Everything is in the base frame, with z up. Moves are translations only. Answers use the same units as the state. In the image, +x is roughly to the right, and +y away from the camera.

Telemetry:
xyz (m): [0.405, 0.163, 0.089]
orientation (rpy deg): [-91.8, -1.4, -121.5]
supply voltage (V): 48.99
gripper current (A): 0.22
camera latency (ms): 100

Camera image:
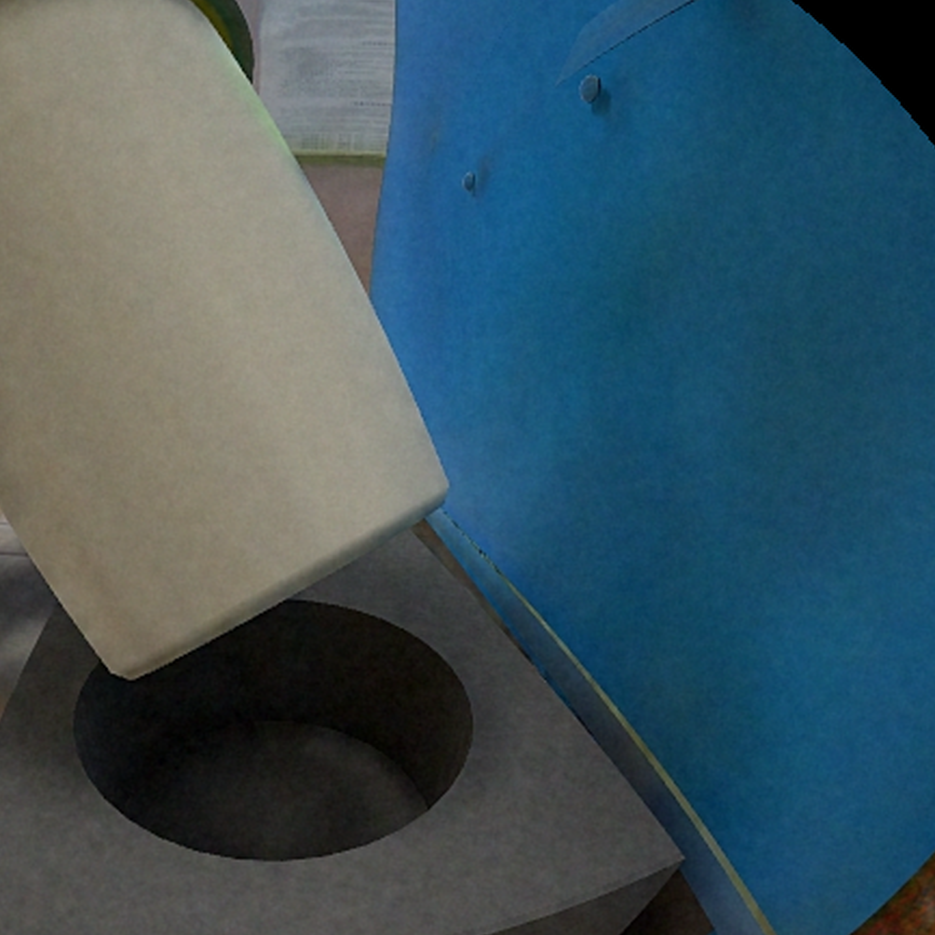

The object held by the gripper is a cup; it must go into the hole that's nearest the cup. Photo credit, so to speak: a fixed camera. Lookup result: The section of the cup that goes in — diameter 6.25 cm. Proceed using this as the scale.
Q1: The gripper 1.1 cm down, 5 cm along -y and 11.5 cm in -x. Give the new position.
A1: [0.290, 0.113, 0.078]
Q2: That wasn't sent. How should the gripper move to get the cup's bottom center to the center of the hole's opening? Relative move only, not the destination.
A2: [-0.002, -0.002, -0.017]
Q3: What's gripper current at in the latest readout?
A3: 0.22 A
